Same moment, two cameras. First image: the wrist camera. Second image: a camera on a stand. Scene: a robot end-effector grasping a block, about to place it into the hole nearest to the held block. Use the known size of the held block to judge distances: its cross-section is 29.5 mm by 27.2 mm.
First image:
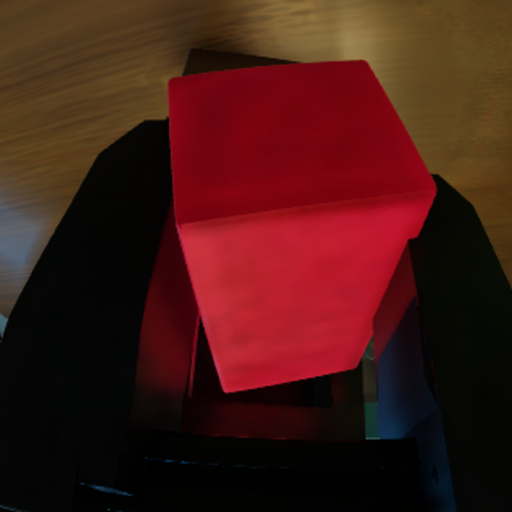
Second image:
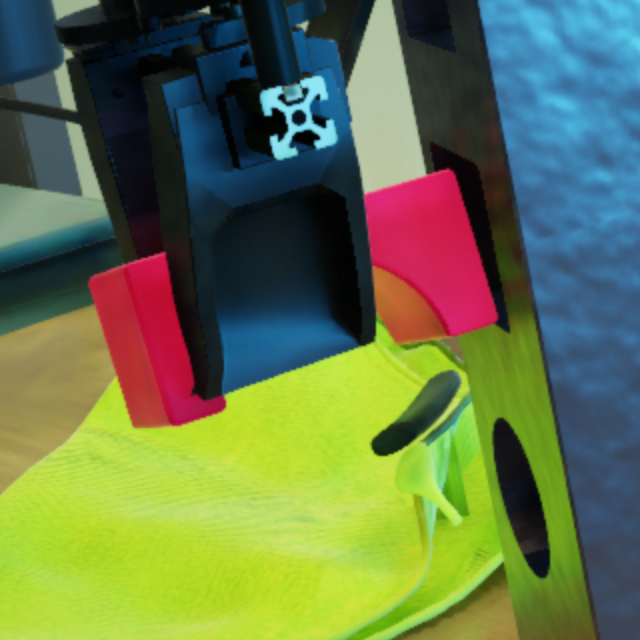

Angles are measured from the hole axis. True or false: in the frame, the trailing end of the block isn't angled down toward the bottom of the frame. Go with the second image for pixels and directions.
False
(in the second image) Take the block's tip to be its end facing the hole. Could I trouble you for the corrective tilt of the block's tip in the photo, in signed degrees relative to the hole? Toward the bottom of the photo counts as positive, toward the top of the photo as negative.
+3°
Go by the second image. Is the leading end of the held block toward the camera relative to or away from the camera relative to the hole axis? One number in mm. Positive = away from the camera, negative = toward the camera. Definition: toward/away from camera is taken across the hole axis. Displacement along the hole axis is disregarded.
3.4
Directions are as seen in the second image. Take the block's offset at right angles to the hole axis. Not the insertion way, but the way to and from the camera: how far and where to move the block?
3.4 mm closer to the camera
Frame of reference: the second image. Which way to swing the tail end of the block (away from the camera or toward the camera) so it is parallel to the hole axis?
away
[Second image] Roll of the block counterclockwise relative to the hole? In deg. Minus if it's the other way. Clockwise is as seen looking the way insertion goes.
13
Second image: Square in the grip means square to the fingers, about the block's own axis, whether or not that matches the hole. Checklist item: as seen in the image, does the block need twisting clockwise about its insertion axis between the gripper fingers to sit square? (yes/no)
Yes
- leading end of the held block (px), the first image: (279, 326)
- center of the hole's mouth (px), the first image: (263, 341)
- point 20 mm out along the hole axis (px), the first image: (277, 303)
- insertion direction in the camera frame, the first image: [-0.19, 0.52, 0.83]
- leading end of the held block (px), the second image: (448, 251)
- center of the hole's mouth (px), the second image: (469, 235)
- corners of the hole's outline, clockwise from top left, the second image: (428, 140), (478, 165), (511, 335), (460, 299)
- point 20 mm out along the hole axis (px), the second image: (358, 263)
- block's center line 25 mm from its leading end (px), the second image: (316, 292)
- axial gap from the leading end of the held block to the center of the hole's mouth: 3.4 mm
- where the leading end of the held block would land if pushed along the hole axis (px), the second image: (467, 246)
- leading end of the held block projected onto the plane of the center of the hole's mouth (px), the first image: (276, 332)
